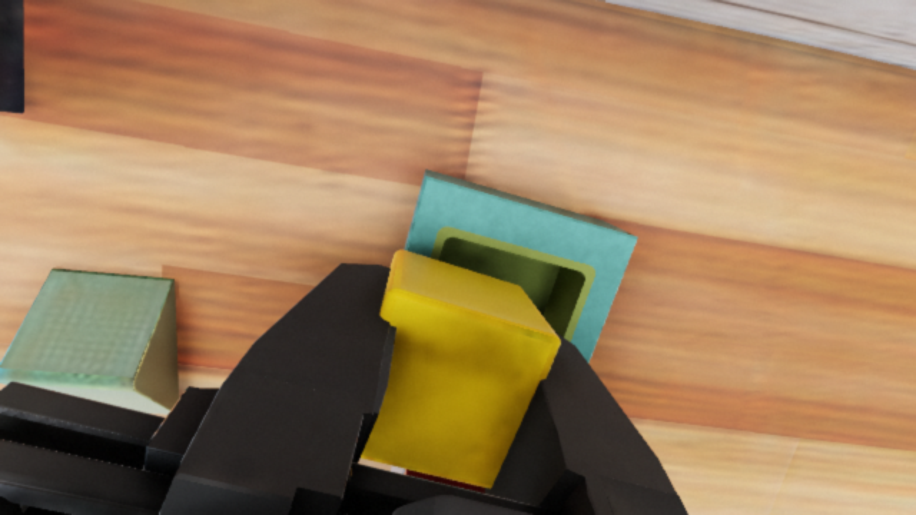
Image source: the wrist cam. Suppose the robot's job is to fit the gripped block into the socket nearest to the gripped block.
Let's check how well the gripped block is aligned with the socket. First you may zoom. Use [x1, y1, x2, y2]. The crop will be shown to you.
[160, 65, 610, 515]
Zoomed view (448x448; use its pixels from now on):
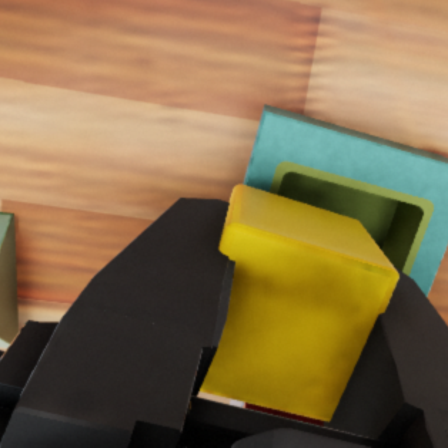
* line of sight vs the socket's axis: 25°
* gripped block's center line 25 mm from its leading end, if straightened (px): (283, 322)

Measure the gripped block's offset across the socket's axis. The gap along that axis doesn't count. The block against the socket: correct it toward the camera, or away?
away

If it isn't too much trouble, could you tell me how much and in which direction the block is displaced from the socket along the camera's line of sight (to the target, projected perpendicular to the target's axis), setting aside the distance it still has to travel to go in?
3.1 mm toward the camera
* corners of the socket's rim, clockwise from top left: (284, 169), (426, 207), (378, 336), (245, 305)
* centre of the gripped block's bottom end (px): (278, 262)
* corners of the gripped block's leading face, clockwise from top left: (235, 180), (362, 220), (317, 336), (196, 304)
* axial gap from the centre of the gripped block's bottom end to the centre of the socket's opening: 3.0 mm

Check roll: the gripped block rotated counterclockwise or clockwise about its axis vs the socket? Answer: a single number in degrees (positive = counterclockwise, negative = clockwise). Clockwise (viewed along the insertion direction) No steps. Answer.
-3

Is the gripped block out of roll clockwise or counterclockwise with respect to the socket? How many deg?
clockwise, 3°
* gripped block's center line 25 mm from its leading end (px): (286, 318)
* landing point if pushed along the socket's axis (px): (278, 257)
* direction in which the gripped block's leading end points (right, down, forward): [-0.09, -0.23, 0.97]

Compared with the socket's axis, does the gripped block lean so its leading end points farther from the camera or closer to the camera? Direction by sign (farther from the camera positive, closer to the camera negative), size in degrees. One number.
1

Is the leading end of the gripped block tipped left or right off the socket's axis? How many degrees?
left, 1°

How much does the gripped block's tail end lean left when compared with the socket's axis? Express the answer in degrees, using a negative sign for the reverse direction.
-1
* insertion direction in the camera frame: [-0.07, -0.26, 0.96]
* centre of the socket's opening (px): (334, 257)
